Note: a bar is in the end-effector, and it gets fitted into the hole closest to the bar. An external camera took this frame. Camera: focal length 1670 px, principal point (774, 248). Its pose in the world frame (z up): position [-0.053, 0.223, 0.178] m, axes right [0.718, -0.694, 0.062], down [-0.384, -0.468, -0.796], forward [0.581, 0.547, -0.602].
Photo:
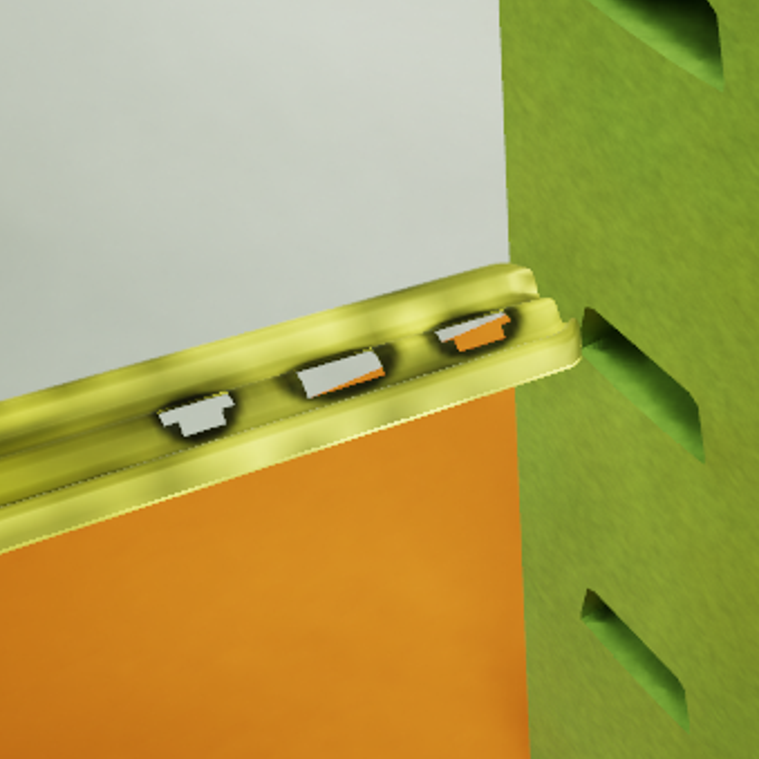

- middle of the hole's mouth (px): (639, 379)
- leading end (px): (552, 303)
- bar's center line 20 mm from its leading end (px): (311, 375)
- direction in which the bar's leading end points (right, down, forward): [0.80, -0.25, 0.54]
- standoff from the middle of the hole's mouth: 9 mm
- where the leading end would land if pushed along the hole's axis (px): (640, 264)
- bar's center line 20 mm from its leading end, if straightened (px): (324, 405)
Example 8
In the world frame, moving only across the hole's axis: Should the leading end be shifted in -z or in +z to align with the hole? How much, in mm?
13 mm -z
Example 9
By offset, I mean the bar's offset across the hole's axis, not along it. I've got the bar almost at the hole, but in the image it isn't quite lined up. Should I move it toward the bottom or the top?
bottom
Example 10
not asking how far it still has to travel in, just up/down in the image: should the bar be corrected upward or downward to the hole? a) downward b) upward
a
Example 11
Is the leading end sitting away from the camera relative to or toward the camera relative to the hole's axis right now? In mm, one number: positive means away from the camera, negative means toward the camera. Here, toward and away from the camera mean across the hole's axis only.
-9
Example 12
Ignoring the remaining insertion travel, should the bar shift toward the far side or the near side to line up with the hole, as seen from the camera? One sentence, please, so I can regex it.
It should shift toward the far side.
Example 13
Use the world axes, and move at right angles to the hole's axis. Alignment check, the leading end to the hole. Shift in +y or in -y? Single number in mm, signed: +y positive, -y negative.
0
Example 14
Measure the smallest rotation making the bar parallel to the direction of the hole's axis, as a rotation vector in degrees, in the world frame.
[0, -5, 5]
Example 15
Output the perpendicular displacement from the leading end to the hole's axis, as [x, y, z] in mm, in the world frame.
[0.0, -0.2, -12.5]
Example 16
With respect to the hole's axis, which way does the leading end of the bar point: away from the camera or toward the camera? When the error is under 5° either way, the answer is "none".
none
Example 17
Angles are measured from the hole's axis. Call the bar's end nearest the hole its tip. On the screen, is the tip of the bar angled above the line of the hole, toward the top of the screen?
No
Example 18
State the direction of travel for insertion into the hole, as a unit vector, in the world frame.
[1.00, -0.06, 0.00]
